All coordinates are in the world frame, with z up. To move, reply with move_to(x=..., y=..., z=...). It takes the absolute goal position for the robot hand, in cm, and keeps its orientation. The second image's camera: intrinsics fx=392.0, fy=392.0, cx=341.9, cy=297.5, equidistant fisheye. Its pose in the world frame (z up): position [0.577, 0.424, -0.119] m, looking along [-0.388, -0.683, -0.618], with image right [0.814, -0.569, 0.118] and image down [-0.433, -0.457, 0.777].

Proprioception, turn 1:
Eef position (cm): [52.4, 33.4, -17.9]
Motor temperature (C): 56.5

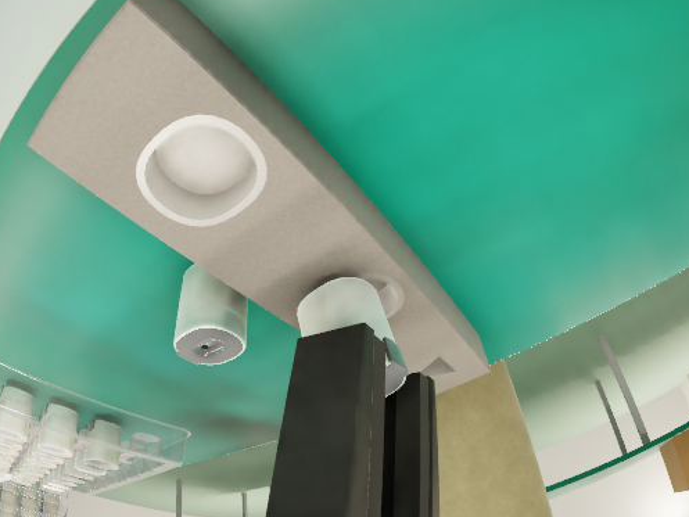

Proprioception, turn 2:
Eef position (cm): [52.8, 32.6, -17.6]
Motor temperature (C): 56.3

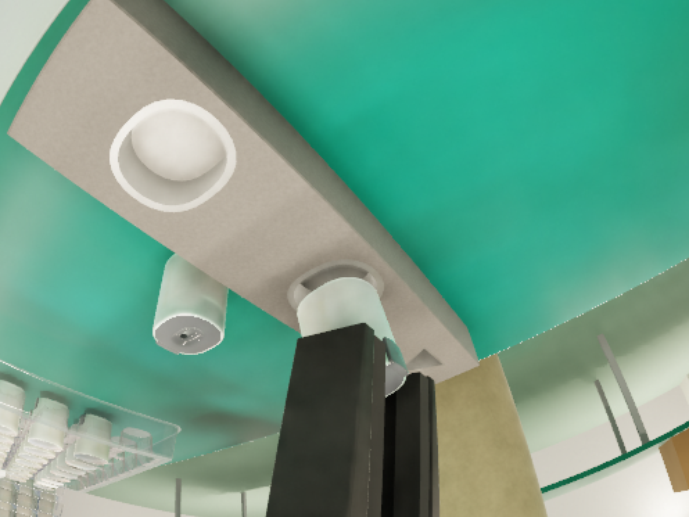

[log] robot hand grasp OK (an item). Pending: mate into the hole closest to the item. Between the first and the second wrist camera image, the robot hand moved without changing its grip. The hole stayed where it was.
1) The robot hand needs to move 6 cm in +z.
move_to(x=52.8, y=32.6, z=-11.6)
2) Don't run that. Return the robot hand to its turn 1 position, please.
move_to(x=52.4, y=33.4, z=-17.9)
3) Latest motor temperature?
56.3 C
